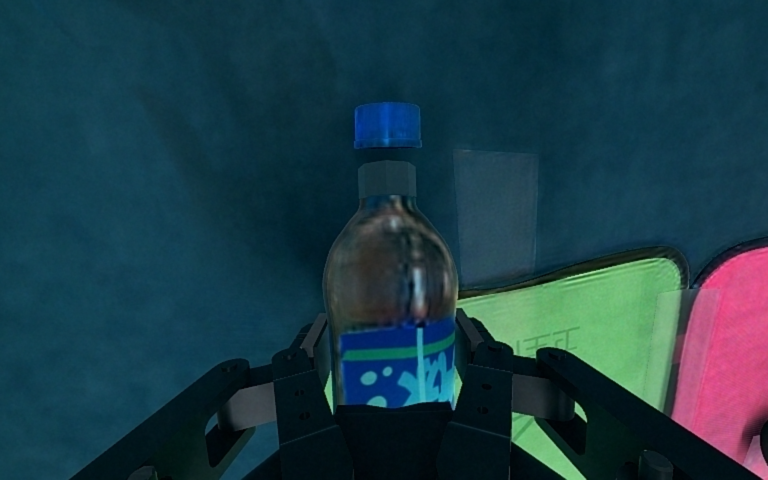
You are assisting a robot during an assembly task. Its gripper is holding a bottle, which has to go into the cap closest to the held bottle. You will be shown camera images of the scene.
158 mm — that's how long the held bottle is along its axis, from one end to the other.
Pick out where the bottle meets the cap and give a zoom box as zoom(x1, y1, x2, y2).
zoom(280, 70, 510, 300)
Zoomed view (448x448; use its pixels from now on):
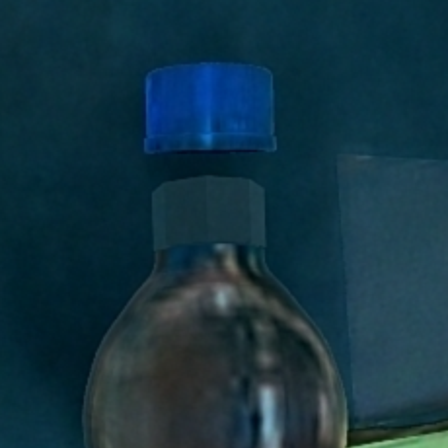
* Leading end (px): (207, 190)
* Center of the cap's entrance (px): (210, 151)
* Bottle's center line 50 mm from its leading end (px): (214, 406)
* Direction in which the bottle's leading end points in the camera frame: [-0.03, -1.00, 0.00]
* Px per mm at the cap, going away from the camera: 0.1
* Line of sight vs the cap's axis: 88°
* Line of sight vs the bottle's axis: 76°
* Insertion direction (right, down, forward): [-0.02, -0.96, -0.26]
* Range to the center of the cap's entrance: 14.5 cm
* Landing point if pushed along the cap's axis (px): (206, 150)
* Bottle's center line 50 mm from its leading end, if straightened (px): (211, 392)
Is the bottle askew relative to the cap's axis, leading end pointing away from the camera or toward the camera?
Away
